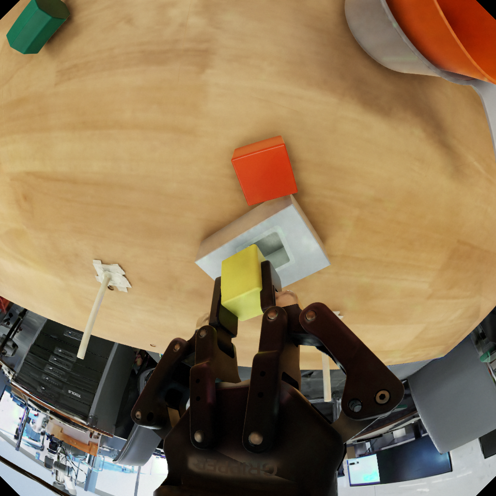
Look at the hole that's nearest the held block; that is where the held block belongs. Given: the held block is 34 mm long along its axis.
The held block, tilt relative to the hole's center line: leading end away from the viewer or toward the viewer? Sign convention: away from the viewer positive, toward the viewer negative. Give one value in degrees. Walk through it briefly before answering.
If it were straight, the held block would be seen about 41° from end-on
It's seen about 50° from end-on
Its back end leans 50 - 41 = 9° away from the viewer, so its leading end points toward the viewer
So: -9
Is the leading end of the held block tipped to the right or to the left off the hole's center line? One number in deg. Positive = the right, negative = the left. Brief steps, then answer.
Leading end at [246, 264]
30 mm back along its center line: [249, 301]
If it were straight, that would be at [245, 296]
The difference has a component of 3.9 px to the right
At about 1.64 px/mm, that's 3.9 / 1.64 = 2.4 mm
Its back end leans asin(2.4 / 30) = 5° that way, so its leading end points to the left
So: -5
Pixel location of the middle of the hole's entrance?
[266, 255]
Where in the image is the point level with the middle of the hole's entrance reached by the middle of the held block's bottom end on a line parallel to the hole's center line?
[247, 254]
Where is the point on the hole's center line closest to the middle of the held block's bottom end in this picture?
[267, 265]
